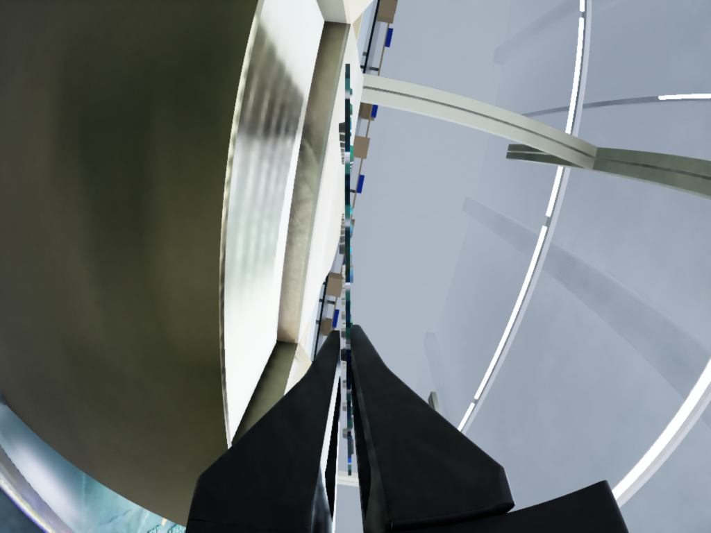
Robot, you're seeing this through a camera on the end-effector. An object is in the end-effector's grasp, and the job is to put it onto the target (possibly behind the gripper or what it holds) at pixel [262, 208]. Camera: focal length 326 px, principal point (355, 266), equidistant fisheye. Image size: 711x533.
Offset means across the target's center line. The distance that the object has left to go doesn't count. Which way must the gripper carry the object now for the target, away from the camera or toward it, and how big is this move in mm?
Away from the camera, 10 mm.

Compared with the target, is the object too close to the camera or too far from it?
Too close

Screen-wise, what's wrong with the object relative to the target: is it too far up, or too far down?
It's too far down on the screen.

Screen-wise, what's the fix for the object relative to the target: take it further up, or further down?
Take it further up on the screen.

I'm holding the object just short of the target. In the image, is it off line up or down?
down

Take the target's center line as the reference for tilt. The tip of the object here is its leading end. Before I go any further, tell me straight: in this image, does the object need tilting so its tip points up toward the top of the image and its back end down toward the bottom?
Yes

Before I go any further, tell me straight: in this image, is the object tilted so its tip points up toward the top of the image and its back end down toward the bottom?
No
